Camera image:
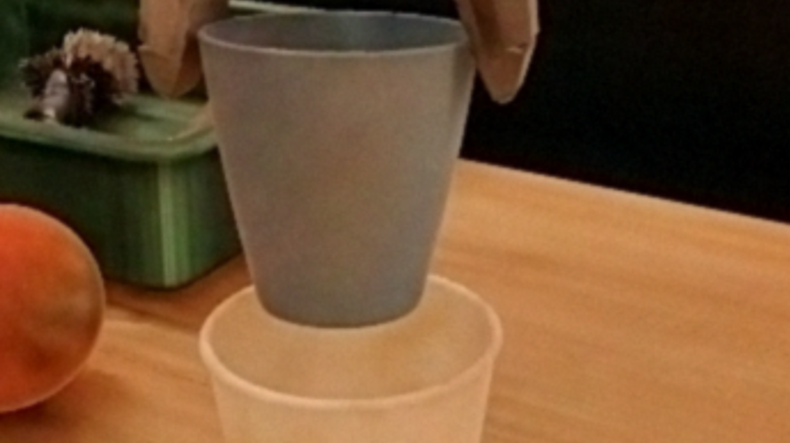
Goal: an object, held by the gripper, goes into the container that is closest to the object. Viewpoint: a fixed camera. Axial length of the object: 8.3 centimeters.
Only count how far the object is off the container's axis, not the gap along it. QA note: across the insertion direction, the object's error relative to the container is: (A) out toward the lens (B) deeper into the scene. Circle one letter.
B
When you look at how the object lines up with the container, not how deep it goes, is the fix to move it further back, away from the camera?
No
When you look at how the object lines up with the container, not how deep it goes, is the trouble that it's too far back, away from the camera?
Yes
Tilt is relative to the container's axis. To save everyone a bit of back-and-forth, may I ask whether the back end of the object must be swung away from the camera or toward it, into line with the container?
Toward
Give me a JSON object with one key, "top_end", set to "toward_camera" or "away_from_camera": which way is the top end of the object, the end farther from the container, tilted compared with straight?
{"top_end": "away_from_camera"}
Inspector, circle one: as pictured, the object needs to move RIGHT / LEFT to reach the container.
Right
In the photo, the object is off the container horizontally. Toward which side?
The left side
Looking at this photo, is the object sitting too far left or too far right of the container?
It's sitting too far left.
